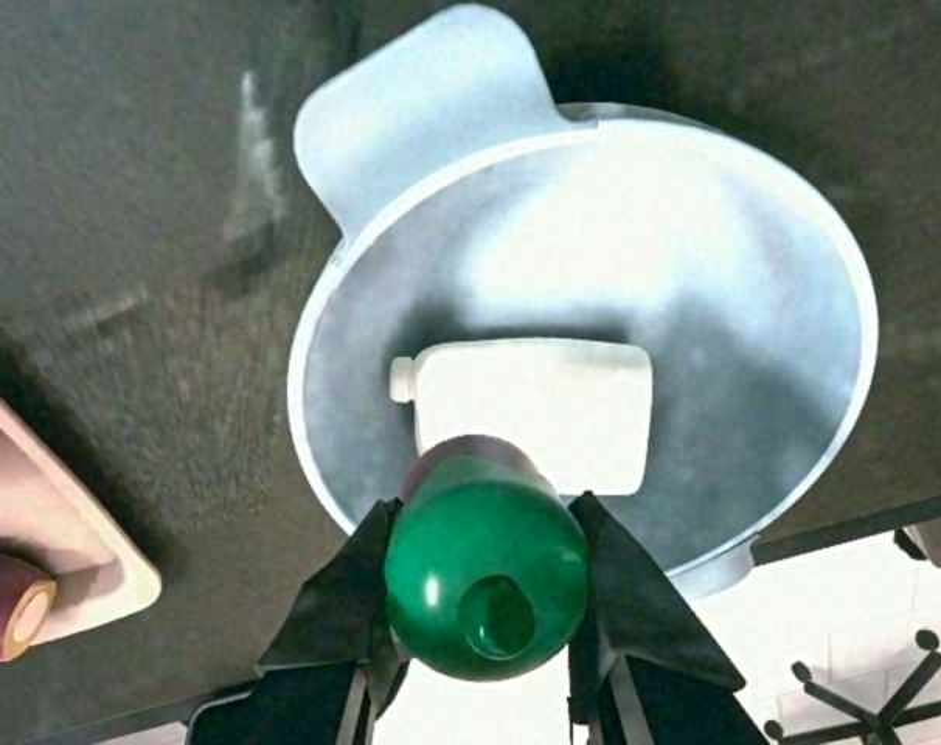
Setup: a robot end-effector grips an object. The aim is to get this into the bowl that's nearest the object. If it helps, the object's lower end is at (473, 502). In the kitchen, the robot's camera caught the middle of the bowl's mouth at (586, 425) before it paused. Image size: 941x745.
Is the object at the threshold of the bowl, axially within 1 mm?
No
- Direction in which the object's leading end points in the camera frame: [-0.11, -0.19, 0.97]
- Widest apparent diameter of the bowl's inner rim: 566 px
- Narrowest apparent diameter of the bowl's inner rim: 440 px
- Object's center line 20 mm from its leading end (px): (483, 555)
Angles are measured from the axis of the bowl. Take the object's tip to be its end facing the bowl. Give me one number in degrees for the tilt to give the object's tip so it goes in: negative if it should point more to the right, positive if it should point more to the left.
-6°
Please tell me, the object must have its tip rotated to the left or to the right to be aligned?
To the right.
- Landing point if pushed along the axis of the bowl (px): (469, 443)
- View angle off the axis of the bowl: 42°
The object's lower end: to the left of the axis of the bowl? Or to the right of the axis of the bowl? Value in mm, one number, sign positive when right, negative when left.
-24.8
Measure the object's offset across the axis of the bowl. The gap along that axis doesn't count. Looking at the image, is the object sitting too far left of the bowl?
Yes
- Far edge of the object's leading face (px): (490, 567)
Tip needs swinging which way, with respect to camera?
Toward the camera.
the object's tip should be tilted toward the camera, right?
yes
